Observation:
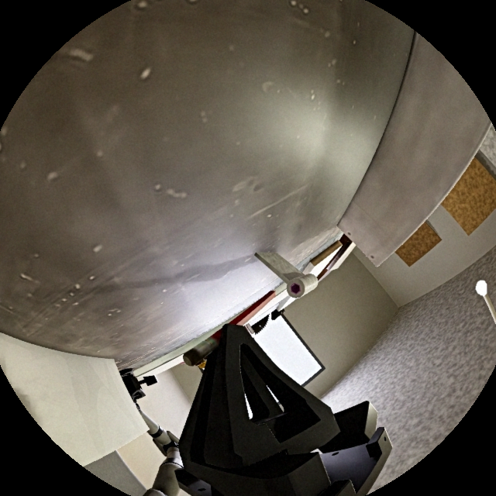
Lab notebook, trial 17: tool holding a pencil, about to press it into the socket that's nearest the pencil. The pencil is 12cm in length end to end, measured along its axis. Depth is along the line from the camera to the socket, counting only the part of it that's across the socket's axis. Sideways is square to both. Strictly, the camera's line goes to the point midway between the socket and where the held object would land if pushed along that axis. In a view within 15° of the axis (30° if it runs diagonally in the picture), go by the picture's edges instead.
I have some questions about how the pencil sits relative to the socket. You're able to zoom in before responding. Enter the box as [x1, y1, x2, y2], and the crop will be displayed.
[240, 240, 340, 340]
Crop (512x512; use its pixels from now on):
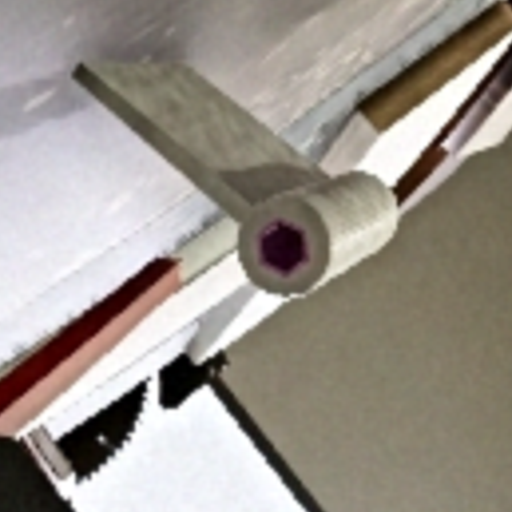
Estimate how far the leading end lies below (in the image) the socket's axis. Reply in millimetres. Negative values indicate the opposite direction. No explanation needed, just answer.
-5.5
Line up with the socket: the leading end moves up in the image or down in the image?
down
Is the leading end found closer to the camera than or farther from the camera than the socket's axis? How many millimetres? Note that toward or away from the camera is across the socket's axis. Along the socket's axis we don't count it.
farther, 12.1 mm
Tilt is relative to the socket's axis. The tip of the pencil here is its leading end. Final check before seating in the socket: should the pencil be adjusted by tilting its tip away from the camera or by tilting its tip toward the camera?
It should be adjusted by tilting its tip 4° toward the camera.
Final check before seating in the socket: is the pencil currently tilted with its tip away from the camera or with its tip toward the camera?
It is tilted with its tip 4° away from the camera.
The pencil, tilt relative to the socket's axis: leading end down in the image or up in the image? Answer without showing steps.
up
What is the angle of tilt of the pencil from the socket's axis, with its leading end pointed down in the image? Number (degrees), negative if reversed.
-10
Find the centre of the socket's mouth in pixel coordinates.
(282, 247)
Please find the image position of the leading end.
(180, 259)
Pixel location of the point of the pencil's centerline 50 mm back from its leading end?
(62, 361)
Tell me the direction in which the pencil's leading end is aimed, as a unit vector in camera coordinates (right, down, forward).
[0.47, -0.11, 0.87]
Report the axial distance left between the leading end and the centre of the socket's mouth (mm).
19.8 mm
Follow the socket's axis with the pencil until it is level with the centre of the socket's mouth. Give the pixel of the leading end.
(224, 243)
